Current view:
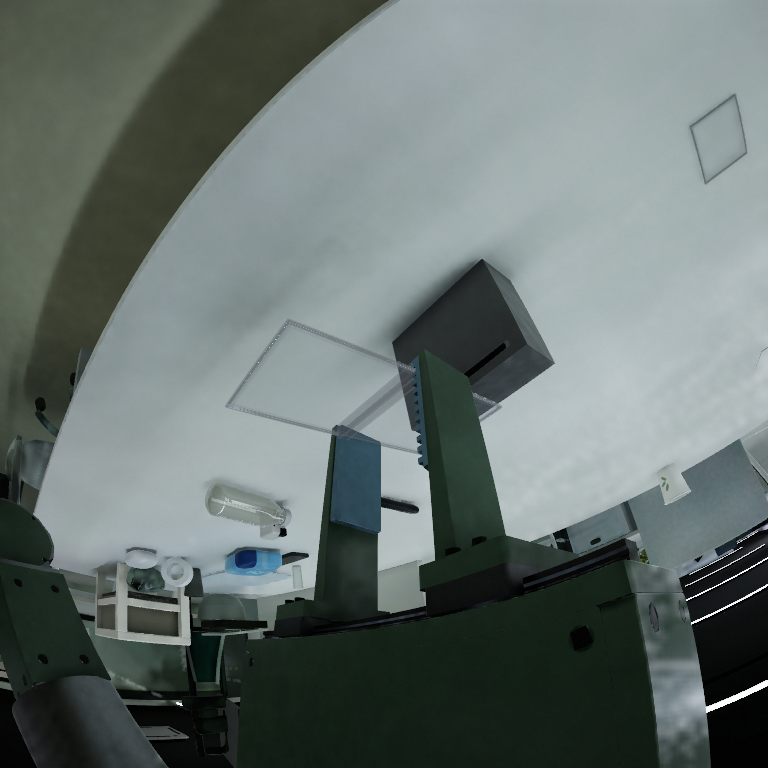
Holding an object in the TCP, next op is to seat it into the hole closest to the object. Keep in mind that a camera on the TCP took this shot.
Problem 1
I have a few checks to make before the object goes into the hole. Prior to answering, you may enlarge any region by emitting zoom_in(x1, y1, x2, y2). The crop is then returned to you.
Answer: zoom_in(110, 210, 540, 640)
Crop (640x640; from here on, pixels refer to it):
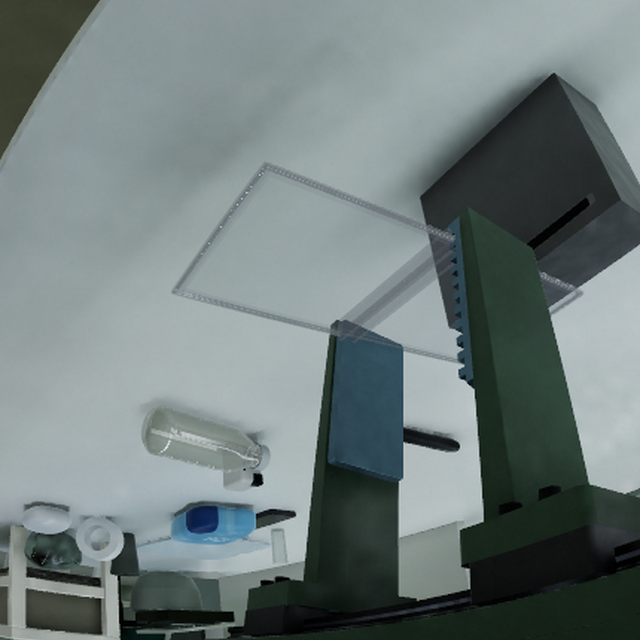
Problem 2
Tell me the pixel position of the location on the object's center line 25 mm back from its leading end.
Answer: (471, 317)
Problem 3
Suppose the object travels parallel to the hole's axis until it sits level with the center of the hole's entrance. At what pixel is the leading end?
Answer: (536, 335)
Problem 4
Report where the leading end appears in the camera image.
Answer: (524, 332)
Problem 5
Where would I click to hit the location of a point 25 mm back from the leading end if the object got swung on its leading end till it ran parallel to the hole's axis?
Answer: (470, 316)
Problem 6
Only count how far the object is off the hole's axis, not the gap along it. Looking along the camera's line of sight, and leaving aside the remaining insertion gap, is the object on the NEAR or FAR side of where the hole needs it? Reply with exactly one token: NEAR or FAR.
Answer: NEAR
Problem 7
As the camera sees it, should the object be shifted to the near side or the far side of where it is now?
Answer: the far side
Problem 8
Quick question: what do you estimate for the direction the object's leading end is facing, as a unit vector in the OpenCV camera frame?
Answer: [0.76, 0.26, 0.60]
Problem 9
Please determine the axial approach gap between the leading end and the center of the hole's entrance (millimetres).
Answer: 6
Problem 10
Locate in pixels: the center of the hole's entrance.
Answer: (532, 244)
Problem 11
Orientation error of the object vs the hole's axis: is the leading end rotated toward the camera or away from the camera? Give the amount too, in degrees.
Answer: 1° away
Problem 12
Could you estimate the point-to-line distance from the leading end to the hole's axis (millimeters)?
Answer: 33
